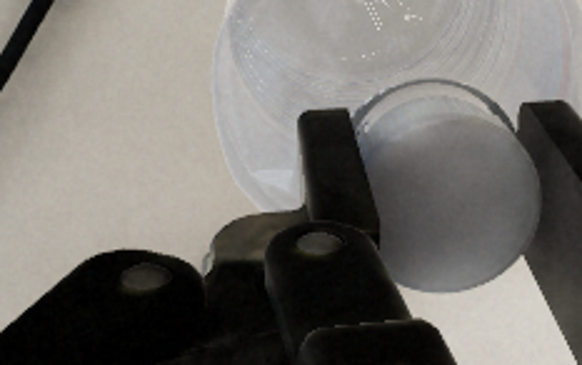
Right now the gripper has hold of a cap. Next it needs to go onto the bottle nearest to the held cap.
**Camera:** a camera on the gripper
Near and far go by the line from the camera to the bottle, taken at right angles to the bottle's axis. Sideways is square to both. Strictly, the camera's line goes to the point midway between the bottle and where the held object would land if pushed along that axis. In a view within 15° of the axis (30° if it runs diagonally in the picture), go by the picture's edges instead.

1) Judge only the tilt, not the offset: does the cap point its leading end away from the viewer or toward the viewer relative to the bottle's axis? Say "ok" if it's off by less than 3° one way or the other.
ok

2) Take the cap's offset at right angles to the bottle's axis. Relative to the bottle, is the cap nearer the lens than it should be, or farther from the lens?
Farther

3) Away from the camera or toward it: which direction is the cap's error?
Away from the camera.

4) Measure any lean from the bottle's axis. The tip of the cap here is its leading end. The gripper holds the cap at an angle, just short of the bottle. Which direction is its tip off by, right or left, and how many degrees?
Left, 2.1 degrees

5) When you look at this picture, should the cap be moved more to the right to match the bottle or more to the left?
right

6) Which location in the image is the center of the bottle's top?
(423, 147)

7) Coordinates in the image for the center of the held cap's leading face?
(426, 168)

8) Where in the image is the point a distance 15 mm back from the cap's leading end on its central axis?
(444, 204)

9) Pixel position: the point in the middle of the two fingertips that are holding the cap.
(428, 166)

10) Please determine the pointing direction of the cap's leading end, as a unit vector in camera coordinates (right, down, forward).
[0.01, -0.28, 0.96]

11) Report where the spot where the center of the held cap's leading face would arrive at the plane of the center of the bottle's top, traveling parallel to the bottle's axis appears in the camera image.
(422, 160)

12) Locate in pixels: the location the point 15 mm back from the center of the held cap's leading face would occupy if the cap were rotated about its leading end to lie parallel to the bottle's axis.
(440, 203)
